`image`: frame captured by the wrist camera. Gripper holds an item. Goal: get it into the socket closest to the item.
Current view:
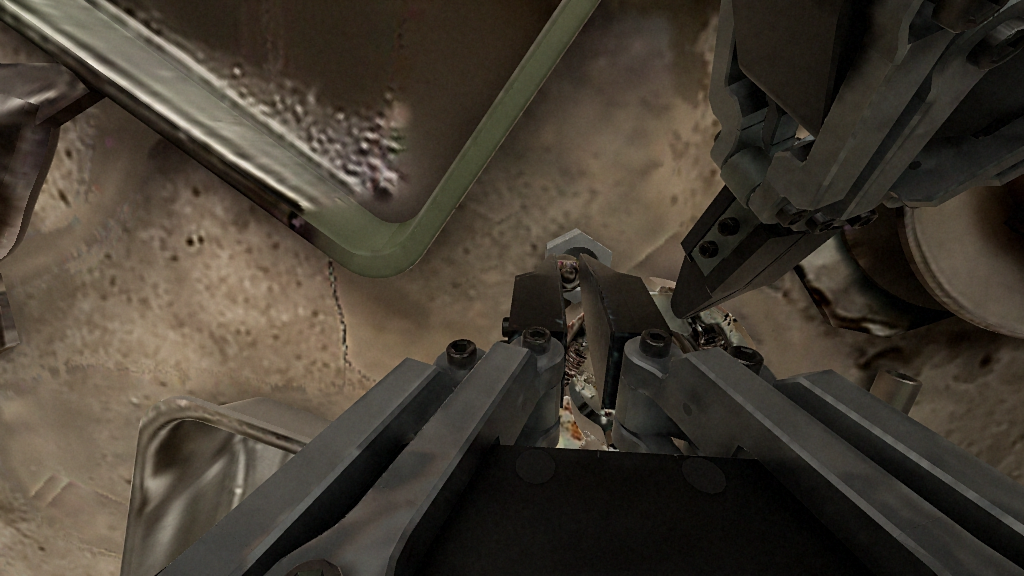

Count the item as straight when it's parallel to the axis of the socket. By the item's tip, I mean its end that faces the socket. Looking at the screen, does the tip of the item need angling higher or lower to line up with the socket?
Higher
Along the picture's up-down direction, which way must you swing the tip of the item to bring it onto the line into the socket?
Upward
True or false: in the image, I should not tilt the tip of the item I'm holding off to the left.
True
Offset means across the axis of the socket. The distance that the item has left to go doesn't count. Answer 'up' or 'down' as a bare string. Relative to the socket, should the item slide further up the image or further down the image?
down
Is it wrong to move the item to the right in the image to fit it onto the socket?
No
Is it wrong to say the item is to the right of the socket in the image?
Yes
